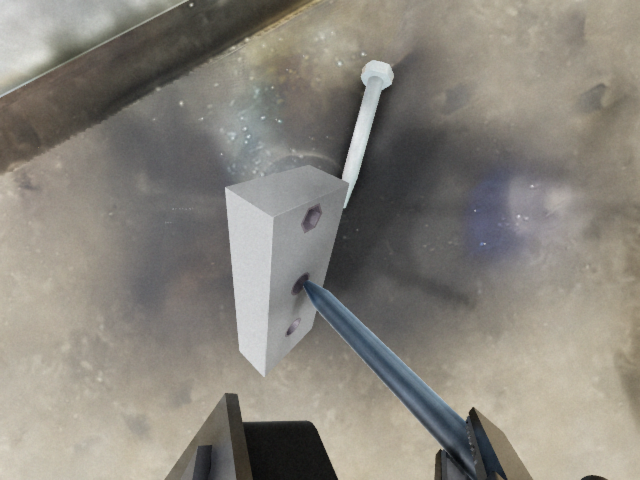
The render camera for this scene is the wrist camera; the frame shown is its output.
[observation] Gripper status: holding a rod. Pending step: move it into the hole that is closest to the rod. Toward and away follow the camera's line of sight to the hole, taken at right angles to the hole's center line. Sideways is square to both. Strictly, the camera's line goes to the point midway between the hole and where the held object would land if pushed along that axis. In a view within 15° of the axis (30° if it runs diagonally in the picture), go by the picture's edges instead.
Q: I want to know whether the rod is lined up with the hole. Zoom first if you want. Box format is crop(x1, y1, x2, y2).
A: crop(270, 240, 370, 340)
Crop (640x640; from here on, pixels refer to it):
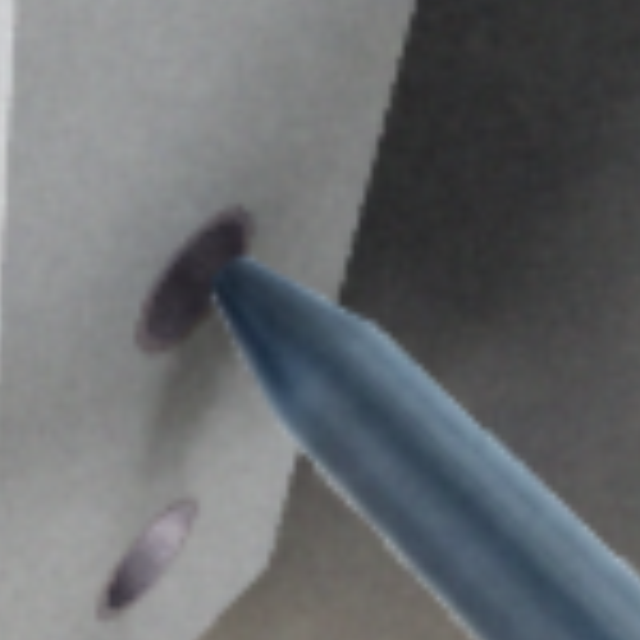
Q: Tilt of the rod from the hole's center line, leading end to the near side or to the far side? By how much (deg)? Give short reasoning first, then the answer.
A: If it were straight, the rod would be seen about 69° from end-on
It's seen about 54° from end-on
Its back end leans 69 - 54 = 15° to the near side, so its leading end points to the far side
Answer: Far side, 15°
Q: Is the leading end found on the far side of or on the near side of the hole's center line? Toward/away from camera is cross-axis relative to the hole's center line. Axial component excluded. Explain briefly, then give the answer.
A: Leading end at [227, 274], hole at [196, 281]
Gap along the axis ≈ 0.7 mm
Pushed straight in, it lands at [223, 270]
Its miss has a component of 15.3 px to the far side
Scale that way ≈ 3.24 px/mm
Offset = 15.3 / 3.24 = 4.7 mm
Answer: Far side
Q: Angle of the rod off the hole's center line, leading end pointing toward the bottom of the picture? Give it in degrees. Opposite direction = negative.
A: -7
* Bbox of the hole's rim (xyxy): [146, 219, 243, 342]
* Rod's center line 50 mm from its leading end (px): [527, 579]
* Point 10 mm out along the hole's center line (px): [262, 331]
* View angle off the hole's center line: 68°
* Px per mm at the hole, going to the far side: 3.3
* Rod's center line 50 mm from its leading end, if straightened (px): [591, 544]
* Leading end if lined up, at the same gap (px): [201, 285]
